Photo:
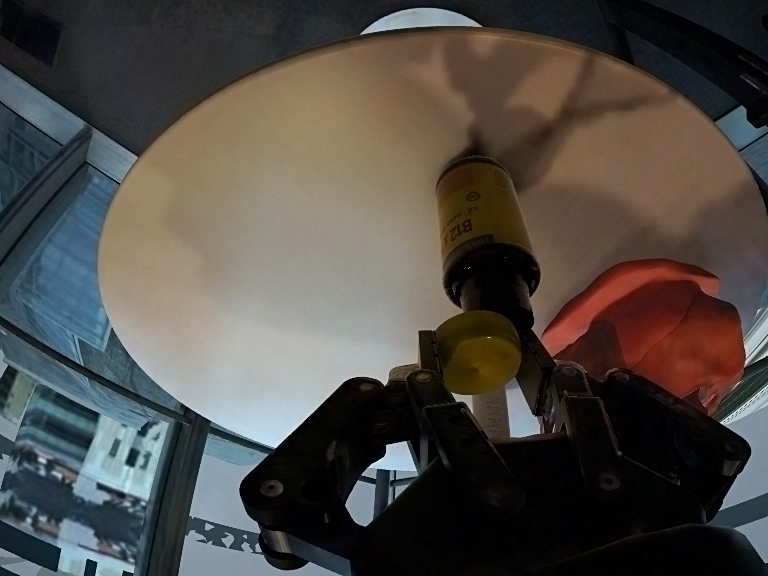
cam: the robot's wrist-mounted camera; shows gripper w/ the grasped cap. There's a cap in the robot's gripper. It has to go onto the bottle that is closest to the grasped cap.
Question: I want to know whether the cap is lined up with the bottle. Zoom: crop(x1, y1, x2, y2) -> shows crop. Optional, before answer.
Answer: crop(320, 240, 550, 470)
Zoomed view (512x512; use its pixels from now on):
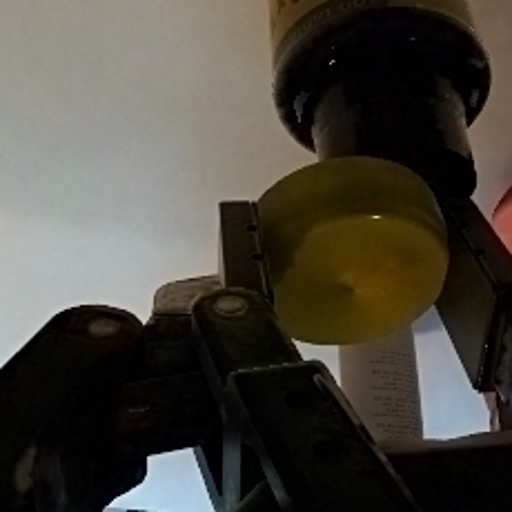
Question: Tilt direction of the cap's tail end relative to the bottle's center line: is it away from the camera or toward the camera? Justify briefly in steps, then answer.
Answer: Leading end at (341, 232)
10 mm back along its center line: (349, 269)
If it were straight, that would be at (345, 276)
The difference has a component of 5.4 px toward the camera
At about 2.4 px/mm, that's 5.4 / 2.4 = 2.3 mm
Its tail end leans asin(2.3 / 10) = 13° that way, so its leading end points away from the camera
=> Toward
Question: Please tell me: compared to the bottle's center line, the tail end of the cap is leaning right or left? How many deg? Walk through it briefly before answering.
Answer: Leading end at (341, 232)
10 mm back along its center line: (349, 269)
If it were straight, that would be at (345, 276)
The difference has a component of 5.3 px right
At about 5.14 px/mm, that's 5.3 / 5.14 = 1.0 mm
Its tail end leans asin(1.0 / 10) = 6° that way, so its leading end points left
=> Right, 6 deg
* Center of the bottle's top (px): (399, 192)
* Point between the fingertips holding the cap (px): (342, 243)
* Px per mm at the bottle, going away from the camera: 2.6
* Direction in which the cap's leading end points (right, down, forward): [0.02, -0.60, 0.80]
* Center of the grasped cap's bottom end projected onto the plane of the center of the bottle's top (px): (338, 199)
